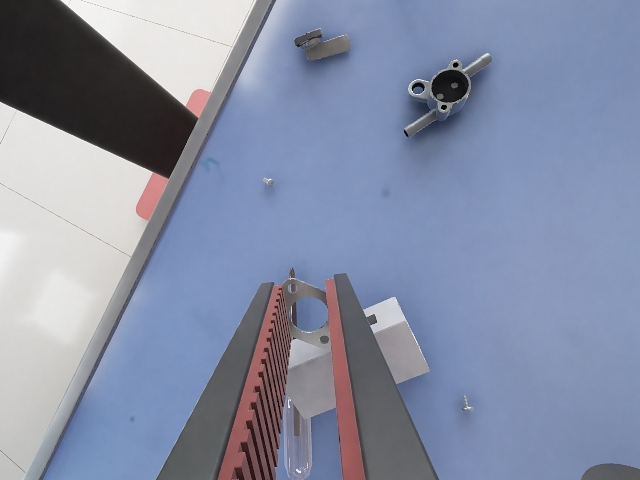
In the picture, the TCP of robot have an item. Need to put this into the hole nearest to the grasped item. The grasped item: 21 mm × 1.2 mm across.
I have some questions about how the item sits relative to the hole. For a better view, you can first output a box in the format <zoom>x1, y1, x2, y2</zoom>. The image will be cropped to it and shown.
<zoom>220, 240, 410, 430</zoom>
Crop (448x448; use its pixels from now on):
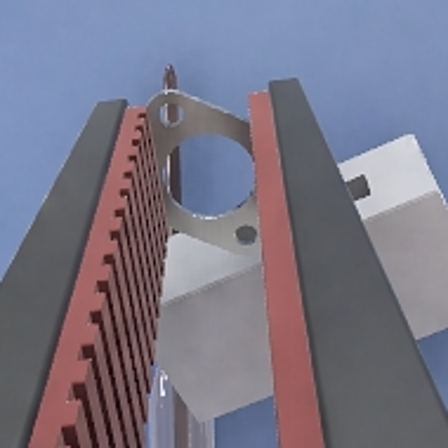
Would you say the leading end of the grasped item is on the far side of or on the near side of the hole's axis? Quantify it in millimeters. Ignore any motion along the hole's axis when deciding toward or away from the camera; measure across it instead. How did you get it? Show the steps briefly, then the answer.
Leading end at [257, 251], hole at [296, 214]
Gap along the axis ≈ 2.9 mm
Pushed straight in, it lands at [265, 265]
Its miss has a component of 27.0 px to the near side
Scale that way ≈ 3.73 px/mm
Offset = 27.0 / 3.73 = 7.2 mm
Answer: 7.2 mm to the near side
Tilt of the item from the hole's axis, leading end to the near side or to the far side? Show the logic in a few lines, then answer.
If it were straight, the item would be seen about 55° from end-on
It's seen about 59° from end-on
Its back end leans 59 - 55 = 4° to the far side, so its leading end points to the near side
Answer: Near side
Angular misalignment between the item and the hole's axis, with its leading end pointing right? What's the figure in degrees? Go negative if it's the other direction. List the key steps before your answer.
Leading end at [257, 251]
30 mm back along its center line: [159, 94]
If it were straight, that would be at [164, 96]
The difference has a component of 4.4 px left
At about 7.06 px/mm, that's 4.4 / 7.06 = 0.6 mm
Its back end leans asin(0.6 / 30) = 1° that way, so its leading end points right
Answer: 1
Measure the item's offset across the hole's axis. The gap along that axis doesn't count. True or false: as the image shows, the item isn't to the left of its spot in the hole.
False
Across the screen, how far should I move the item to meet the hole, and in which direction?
8.4 mm to the right
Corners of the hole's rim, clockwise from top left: [226, 232], [365, 173], [371, 194], [226, 255]
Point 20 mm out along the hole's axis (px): [242, 118]
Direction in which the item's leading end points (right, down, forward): [0.48, 0.84, 0.25]
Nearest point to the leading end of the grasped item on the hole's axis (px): [289, 201]
